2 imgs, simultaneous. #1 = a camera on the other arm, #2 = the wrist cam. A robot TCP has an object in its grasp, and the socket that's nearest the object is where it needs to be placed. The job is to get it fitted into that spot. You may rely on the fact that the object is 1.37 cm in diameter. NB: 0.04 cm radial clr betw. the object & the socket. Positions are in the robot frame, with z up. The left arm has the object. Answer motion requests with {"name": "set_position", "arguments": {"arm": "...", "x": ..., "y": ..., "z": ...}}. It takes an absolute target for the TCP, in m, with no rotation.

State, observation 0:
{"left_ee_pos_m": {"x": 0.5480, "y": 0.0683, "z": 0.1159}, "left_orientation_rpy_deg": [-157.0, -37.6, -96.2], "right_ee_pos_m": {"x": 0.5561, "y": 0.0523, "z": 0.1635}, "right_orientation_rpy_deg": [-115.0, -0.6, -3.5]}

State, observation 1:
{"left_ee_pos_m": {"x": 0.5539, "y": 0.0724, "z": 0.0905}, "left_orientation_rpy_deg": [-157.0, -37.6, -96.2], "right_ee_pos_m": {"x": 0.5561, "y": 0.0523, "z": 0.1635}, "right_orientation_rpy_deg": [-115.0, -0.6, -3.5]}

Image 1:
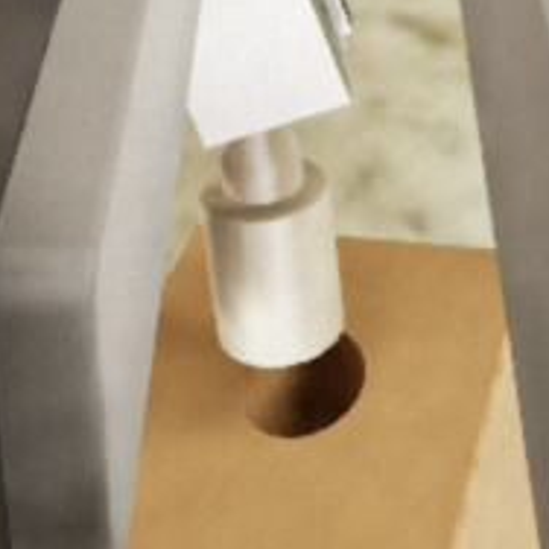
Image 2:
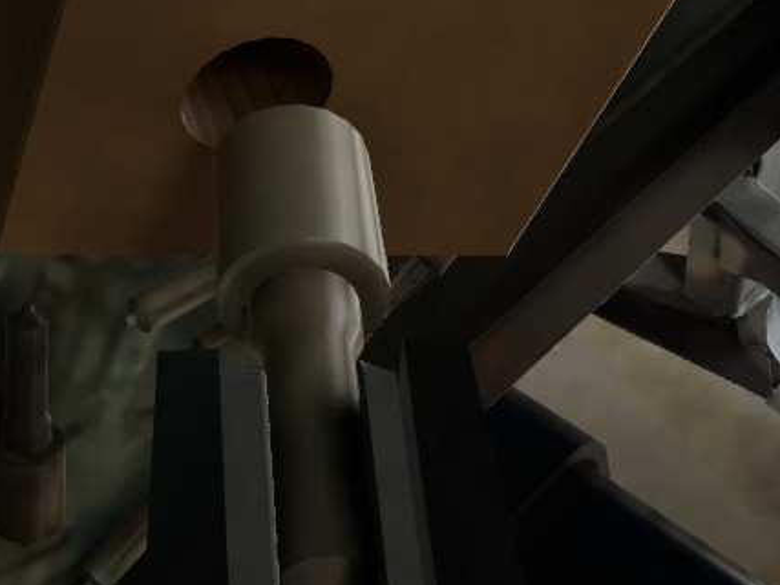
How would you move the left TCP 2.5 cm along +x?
{"name": "set_position", "arguments": {"arm": "left", "x": 0.5789, "y": 0.0724, "z": 0.0905}}
